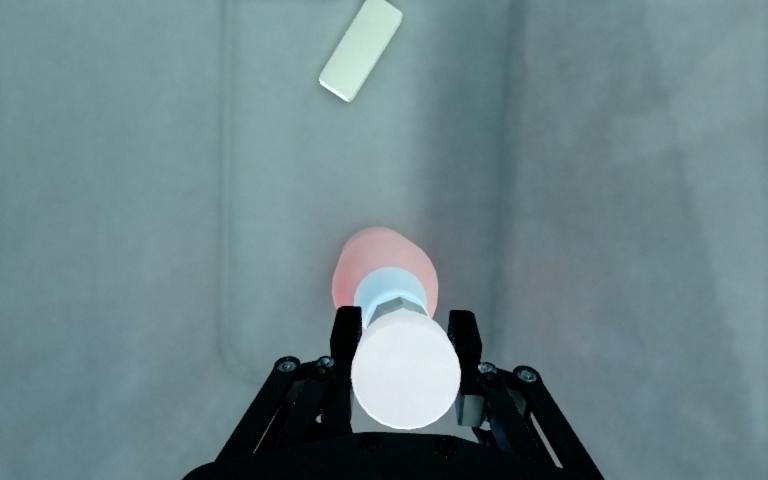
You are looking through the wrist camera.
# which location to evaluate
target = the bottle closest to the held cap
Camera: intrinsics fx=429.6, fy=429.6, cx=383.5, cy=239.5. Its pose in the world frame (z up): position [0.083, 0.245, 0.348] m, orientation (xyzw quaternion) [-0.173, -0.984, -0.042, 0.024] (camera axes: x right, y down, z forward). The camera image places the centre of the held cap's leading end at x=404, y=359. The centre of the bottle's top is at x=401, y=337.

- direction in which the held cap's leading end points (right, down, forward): [0.03, 0.01, 1.00]
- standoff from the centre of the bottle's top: 23.6 mm
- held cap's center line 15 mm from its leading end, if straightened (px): x=410, y=378
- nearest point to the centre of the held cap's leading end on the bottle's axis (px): x=409, y=360
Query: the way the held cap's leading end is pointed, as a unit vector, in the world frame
[-0.06, 0.11, -0.99]
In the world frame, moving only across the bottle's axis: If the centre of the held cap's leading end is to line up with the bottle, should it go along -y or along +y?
+y
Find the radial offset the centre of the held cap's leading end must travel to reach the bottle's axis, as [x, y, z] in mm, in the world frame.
[-1.3, 1.0, 0.0]
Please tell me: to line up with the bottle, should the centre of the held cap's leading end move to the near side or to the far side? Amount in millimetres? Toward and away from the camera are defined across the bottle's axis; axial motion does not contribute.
far side, 0.9 mm
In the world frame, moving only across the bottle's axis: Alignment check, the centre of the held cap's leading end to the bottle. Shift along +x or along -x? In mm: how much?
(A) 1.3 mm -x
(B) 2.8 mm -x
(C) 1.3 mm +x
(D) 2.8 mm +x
A
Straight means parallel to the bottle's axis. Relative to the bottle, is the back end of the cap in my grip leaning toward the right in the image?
No
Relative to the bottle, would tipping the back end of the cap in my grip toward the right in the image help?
Yes
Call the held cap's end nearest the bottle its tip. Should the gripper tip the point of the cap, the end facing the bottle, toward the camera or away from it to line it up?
Toward the camera
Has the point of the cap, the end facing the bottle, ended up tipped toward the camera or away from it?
Away from it
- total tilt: 7°
